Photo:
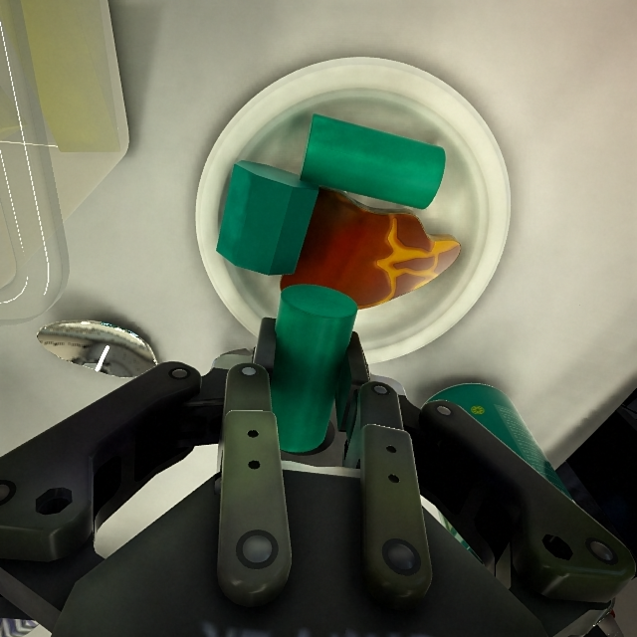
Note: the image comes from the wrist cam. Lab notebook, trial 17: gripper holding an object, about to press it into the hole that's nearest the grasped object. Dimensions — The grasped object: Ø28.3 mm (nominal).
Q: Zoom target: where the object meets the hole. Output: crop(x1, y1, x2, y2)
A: crop(110, 210, 500, 600)
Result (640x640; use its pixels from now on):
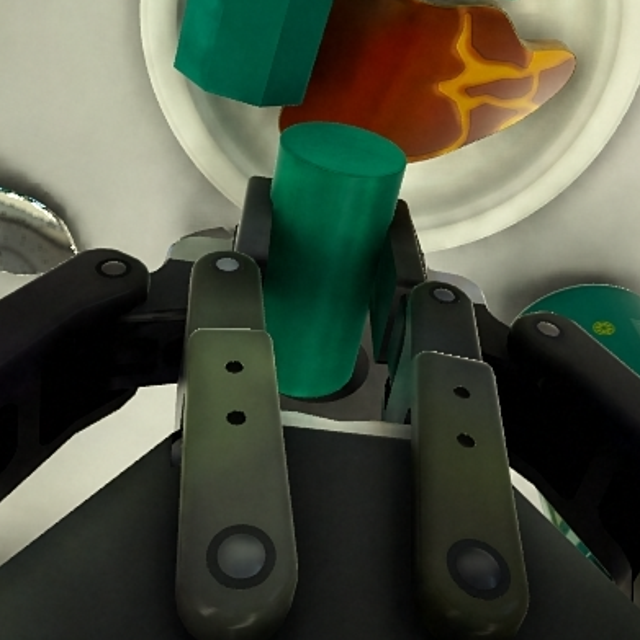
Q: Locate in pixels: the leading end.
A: (298, 358)
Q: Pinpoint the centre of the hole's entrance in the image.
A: (314, 360)
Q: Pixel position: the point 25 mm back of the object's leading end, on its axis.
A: (316, 277)
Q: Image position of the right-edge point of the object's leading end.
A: (353, 367)
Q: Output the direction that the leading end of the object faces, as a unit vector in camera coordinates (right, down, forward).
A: [-0.19, 0.89, 0.42]
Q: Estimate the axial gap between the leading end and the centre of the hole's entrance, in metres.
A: 0.0160
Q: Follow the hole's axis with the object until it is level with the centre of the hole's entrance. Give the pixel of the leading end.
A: (295, 403)
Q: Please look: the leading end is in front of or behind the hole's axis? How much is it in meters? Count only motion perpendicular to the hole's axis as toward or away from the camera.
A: 0.0165 m in front
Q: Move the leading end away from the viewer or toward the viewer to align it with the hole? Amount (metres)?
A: 0.0165 m away
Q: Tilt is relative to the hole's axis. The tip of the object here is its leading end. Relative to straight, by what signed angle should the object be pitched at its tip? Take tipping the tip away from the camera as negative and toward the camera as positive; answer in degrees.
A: -3.0°
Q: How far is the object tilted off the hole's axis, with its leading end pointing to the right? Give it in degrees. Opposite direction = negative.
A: -6.0
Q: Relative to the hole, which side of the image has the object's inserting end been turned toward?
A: Left
